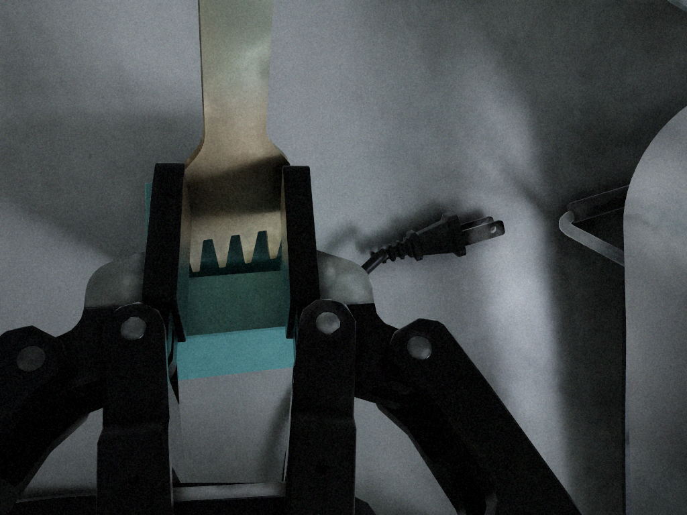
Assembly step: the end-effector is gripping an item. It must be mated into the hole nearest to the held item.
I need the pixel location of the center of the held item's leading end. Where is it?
[234, 262]
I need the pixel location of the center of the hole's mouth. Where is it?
[228, 267]
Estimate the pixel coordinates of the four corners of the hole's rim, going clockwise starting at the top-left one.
[172, 263], [281, 255], [284, 270], [173, 279]
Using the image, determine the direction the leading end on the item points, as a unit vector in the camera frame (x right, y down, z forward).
[-0.14, 0.60, 0.79]
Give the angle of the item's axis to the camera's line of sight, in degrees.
36
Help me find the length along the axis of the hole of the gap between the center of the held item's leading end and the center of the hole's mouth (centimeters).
0.03
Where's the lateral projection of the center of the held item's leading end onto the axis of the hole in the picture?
[228, 266]
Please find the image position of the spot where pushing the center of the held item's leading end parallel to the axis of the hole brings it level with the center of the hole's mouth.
[234, 262]
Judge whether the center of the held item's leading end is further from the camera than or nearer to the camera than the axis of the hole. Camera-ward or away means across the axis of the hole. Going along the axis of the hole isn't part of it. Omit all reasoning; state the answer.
further
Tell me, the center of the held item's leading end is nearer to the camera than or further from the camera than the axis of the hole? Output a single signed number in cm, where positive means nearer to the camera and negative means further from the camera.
-0.16
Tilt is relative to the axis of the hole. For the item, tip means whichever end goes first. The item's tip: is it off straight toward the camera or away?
Away, by 2°.
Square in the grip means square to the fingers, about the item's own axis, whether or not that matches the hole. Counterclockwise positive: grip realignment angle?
-12°
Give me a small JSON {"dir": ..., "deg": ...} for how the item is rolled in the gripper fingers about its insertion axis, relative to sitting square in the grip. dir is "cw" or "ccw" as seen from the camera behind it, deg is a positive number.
{"dir": "ccw", "deg": 12}
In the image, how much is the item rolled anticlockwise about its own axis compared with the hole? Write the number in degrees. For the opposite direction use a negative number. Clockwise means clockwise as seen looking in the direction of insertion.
7
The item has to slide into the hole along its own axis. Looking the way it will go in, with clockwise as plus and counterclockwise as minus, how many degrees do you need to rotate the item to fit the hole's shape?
+7°
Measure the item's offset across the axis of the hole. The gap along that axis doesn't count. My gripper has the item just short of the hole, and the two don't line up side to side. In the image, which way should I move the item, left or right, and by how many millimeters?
Left, 1.7 mm
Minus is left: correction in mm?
-1.7 mm
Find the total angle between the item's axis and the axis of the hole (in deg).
2
